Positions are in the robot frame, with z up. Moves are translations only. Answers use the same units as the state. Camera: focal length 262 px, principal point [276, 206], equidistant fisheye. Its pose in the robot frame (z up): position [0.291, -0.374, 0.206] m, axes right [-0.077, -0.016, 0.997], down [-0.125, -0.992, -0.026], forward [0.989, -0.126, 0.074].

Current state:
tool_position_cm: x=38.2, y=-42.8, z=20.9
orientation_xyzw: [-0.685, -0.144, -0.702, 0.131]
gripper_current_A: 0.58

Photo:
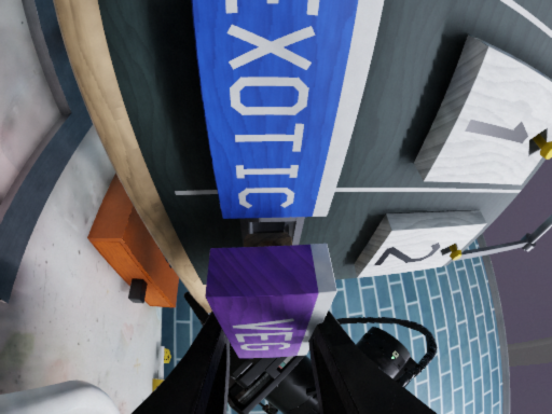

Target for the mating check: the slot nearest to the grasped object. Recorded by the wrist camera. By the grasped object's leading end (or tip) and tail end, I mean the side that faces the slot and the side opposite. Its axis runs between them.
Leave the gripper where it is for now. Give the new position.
x=38.2, y=-42.8, z=20.9
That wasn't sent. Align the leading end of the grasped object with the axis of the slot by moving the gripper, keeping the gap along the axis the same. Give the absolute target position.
x=39.0, y=-43.6, z=21.1
